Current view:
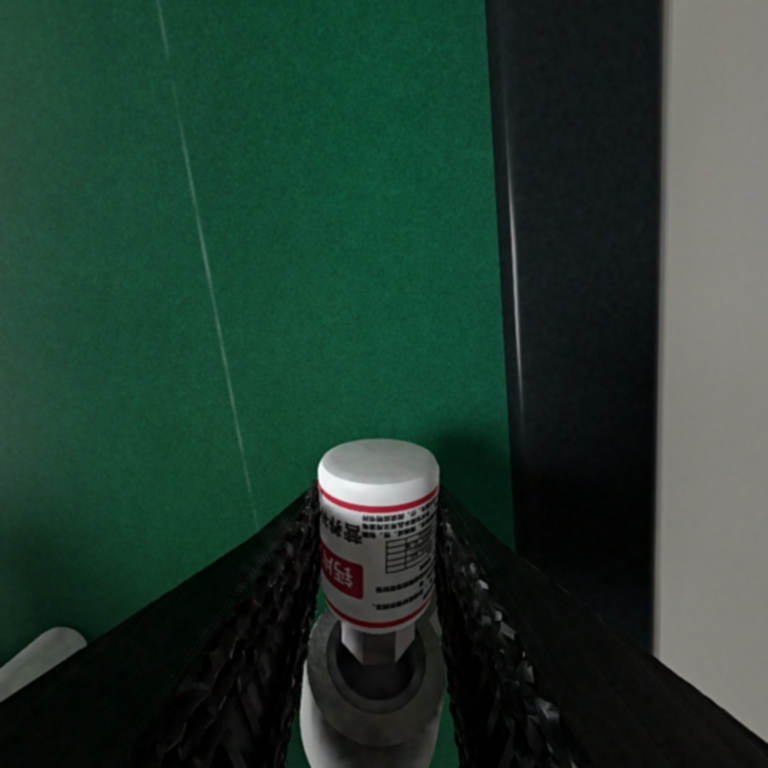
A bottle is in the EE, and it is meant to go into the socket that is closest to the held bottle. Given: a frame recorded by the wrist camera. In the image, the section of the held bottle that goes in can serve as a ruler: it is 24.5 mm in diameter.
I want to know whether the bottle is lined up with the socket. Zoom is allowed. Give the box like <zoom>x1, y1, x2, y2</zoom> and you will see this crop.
<zoom>240, 410, 590, 760</zoom>
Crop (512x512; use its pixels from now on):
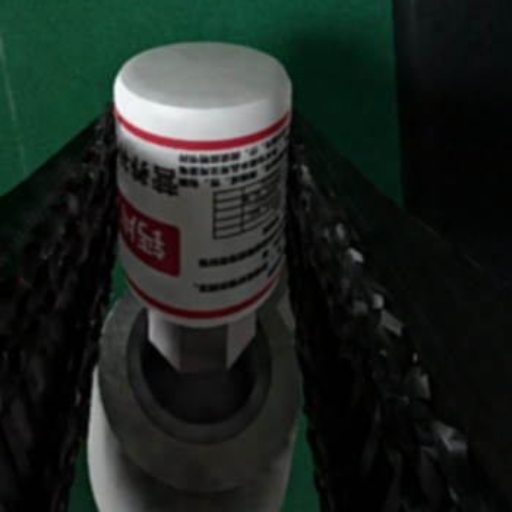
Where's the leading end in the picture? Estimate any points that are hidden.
(201, 314)
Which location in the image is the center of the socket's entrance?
(199, 348)
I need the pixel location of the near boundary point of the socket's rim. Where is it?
(190, 423)
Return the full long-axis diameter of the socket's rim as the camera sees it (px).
133
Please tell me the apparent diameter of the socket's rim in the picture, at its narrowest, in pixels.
117
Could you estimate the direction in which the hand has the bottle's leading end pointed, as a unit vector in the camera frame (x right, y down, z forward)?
[-0.01, 0.99, 0.13]
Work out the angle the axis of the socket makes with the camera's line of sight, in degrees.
39
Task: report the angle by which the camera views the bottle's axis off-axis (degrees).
41
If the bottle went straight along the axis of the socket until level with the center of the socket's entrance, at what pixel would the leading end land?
(200, 327)
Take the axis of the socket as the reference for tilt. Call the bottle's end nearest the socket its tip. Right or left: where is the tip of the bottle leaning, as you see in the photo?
right
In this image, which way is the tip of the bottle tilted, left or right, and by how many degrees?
Right, 6 degrees
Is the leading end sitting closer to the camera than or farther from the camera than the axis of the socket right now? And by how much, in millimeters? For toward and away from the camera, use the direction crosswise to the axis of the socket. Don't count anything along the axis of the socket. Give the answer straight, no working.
4.4 mm farther
